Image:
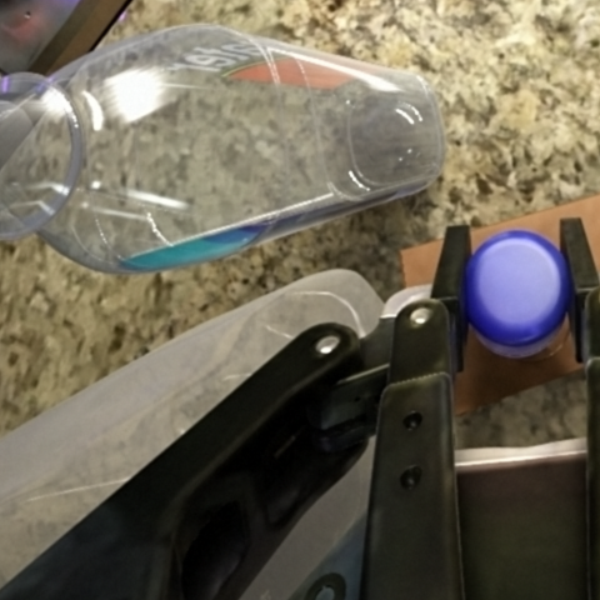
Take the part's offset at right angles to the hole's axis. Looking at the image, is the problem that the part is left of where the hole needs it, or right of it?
It's left of it.
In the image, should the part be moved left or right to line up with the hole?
Right
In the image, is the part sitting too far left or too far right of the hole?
Left
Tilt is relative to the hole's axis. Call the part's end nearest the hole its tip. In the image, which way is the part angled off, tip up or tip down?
Tip down
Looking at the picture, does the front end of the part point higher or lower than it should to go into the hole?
lower
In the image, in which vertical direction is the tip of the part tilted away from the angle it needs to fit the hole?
Down
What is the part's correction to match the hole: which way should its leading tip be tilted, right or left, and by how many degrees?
Left, 4 degrees
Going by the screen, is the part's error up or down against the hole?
The error is down on the screen.
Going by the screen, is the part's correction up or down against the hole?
The correction is up on the screen.
